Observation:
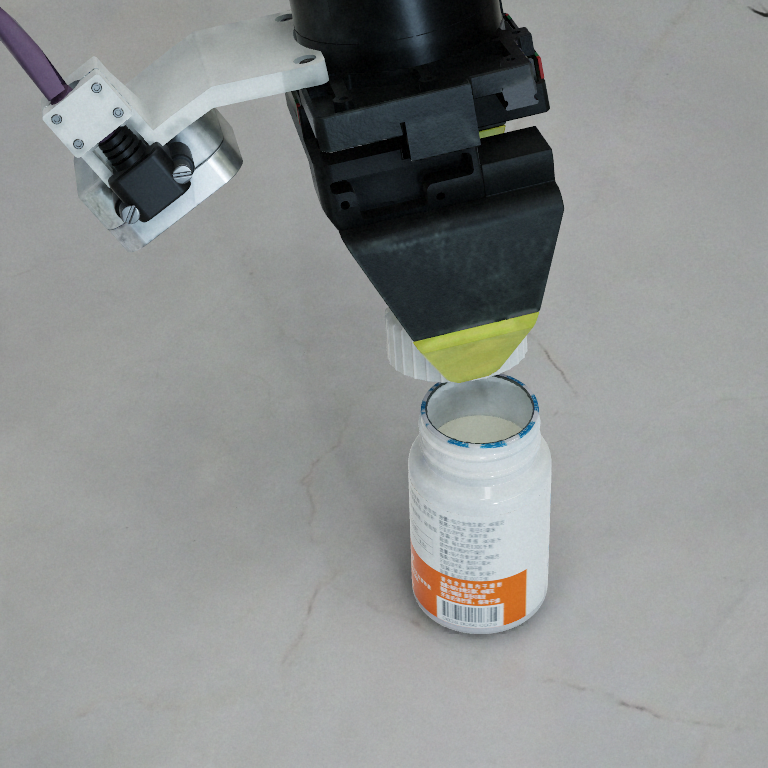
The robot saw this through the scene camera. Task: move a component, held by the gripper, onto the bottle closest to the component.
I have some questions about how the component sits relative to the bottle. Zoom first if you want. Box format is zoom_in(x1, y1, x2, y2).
zoom_in(270, 200, 580, 510)
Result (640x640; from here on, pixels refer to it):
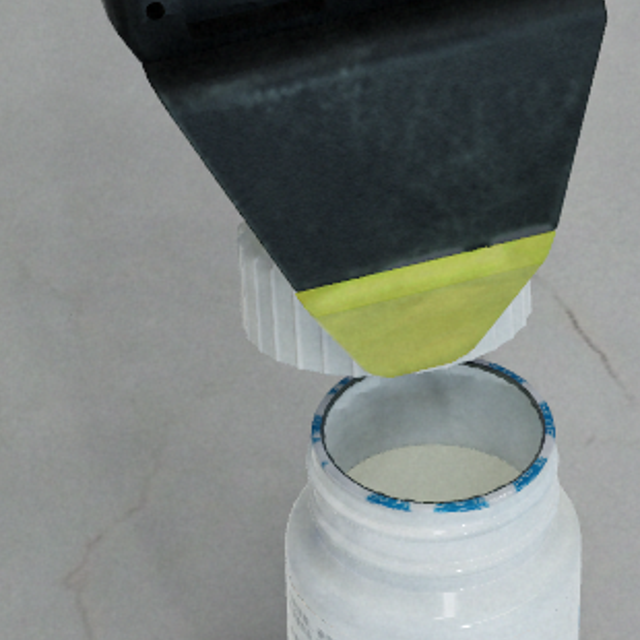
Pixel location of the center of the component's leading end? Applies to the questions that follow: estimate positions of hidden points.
[387, 315]
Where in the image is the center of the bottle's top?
[432, 428]
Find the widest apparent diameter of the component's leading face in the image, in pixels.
289 px
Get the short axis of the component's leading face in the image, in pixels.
122 px
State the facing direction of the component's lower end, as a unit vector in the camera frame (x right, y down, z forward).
[0.08, 0.90, 0.43]
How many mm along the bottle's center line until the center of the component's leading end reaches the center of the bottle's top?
12.2 mm
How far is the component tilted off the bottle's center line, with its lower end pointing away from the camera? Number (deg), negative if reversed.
-14
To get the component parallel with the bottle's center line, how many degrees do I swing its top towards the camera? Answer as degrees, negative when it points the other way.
14
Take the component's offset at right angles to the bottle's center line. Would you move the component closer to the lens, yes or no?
Yes
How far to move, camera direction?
11.2 mm toward the camera.
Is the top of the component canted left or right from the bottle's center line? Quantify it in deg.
Left, 3 deg
